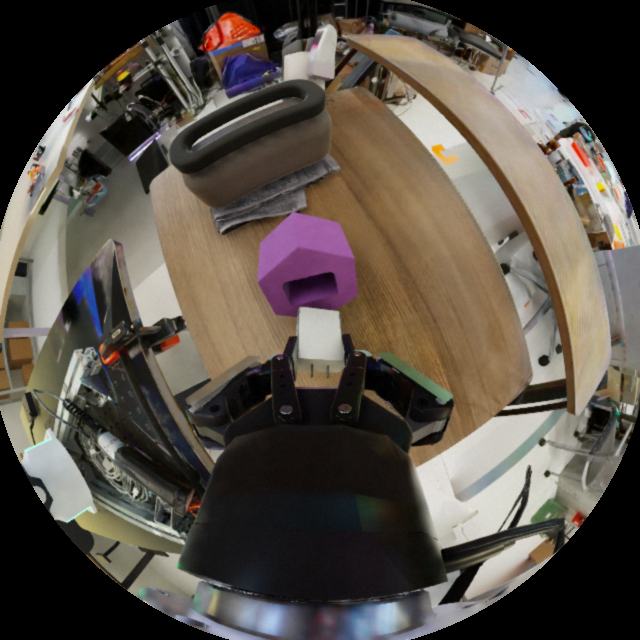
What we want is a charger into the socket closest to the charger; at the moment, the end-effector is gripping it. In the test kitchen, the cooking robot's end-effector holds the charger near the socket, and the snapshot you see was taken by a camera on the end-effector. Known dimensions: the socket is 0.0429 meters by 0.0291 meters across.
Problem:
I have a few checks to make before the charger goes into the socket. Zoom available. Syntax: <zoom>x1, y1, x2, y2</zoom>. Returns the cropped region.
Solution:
<zoom>220, 260, 400, 440</zoom>
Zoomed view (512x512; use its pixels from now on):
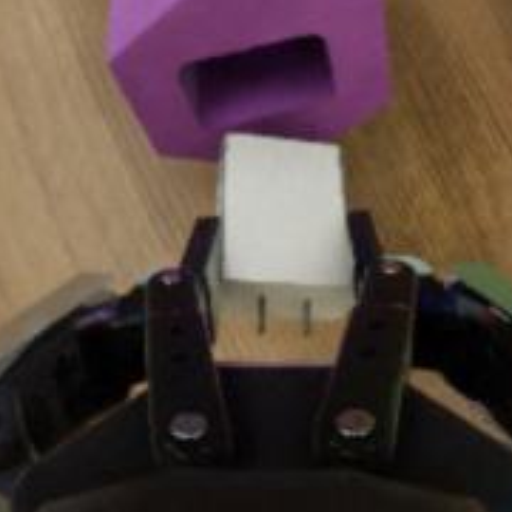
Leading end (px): [280, 160]
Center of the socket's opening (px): [259, 83]
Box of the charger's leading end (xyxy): [219, 132, 341, 186]
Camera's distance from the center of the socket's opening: 18.7 cm
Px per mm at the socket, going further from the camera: 2.4
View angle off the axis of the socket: 46 degrees
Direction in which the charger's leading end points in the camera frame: [-0.01, -0.80, 0.59]
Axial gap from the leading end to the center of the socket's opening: 0.71 cm
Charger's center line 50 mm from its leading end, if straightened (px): [307, 305]
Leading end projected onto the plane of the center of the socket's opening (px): [277, 143]
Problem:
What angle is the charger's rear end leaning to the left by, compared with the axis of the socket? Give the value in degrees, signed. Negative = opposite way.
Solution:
8
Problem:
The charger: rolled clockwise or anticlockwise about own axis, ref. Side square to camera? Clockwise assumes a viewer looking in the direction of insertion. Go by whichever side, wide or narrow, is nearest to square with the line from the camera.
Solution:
Clockwise
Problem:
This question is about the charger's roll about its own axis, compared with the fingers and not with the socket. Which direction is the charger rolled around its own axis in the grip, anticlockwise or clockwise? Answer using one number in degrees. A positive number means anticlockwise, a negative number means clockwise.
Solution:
-11
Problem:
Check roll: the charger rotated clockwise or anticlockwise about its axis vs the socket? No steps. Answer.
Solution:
Clockwise
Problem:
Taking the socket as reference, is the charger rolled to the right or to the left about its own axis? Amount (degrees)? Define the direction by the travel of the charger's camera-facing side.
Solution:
Right, 19 degrees
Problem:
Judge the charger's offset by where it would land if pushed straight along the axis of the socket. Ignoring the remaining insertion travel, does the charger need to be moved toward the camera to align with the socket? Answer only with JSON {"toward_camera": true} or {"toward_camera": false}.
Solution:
{"toward_camera": true}
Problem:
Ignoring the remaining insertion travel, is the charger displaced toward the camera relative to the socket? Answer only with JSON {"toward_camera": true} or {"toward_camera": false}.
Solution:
{"toward_camera": false}
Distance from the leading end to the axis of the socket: 2.87 cm
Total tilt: 8 degrees
